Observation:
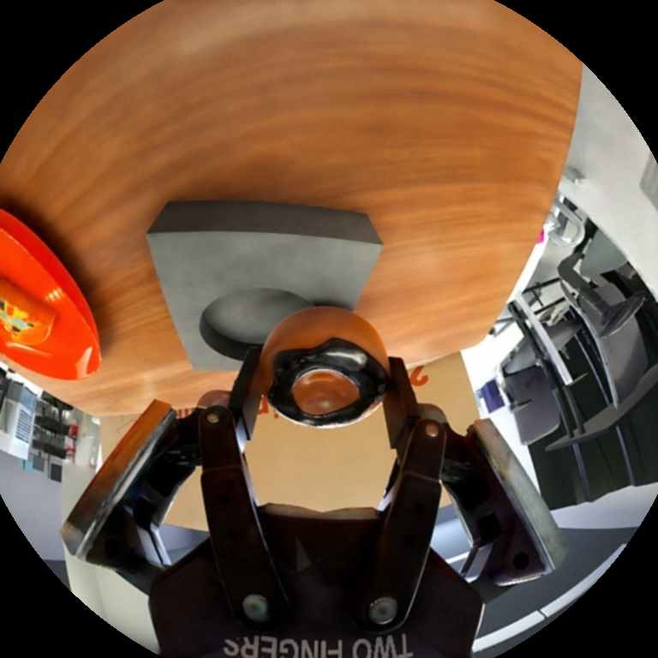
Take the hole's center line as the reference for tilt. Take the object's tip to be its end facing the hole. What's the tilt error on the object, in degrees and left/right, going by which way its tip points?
10.6° right
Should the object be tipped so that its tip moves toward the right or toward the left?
Its tip should move toward the left.
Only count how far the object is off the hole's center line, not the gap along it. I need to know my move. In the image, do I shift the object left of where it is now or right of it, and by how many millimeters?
Left of it, 30.9 mm
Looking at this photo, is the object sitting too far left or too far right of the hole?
It's sitting too far right.
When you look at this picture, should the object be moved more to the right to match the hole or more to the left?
left
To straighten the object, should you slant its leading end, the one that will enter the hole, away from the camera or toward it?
toward
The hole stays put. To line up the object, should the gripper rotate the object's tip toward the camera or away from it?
Rotate the tip 23.0° toward the camera.
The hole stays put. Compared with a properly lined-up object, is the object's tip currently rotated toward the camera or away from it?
The tip is rotated 23.0° away from the camera.
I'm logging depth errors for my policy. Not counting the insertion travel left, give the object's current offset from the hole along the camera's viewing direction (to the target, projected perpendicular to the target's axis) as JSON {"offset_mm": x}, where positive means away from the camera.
{"offset_mm": 3.8}
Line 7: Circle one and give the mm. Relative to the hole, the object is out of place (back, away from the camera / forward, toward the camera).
Back, away from the camera, 3.8 mm
